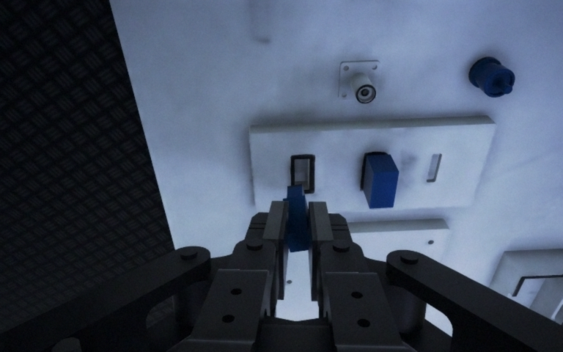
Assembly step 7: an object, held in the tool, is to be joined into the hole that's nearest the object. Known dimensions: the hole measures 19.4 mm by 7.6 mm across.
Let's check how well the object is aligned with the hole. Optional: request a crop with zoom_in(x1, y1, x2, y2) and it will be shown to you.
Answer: zoom_in(250, 130, 390, 270)
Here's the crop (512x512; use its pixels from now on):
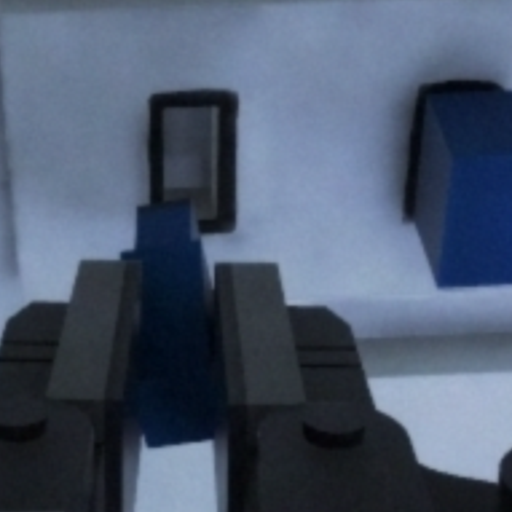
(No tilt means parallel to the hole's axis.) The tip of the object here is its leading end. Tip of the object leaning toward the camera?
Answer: No
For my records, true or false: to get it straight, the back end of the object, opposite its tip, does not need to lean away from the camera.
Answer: False
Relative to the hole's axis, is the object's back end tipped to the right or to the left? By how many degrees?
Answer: 4° left
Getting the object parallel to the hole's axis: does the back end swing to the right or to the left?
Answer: right
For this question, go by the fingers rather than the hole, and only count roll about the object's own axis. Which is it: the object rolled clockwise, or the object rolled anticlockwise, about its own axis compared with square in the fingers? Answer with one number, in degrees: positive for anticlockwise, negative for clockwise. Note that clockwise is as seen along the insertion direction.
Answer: 12
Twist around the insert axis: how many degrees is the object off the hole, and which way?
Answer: 11°, counterclockwise
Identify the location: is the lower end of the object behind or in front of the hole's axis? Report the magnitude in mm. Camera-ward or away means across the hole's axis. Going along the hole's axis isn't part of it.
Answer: 3 mm in front
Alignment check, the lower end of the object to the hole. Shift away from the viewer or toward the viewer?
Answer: away
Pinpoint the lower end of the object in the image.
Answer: x=179, y=262
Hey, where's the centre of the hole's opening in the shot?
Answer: x=190, y=167
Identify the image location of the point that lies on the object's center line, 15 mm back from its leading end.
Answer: x=178, y=343
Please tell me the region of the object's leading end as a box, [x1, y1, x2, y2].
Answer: [136, 197, 219, 322]
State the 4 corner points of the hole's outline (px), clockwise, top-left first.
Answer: x=162, y=108, x=219, y=105, x=217, y=222, x=163, y=224
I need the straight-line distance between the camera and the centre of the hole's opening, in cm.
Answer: 19.2 cm
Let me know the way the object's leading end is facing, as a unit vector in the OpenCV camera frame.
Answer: [0.04, -0.56, 0.83]
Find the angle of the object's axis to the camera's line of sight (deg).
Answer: 38
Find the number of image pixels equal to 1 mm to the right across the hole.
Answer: 7.4
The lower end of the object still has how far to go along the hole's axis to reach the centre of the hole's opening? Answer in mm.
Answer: 24 mm
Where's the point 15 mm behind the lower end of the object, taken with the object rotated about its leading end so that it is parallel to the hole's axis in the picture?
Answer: x=188, y=346
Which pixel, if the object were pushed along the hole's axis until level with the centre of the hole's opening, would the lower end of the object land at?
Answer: x=166, y=150
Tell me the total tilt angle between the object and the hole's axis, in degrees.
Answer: 5
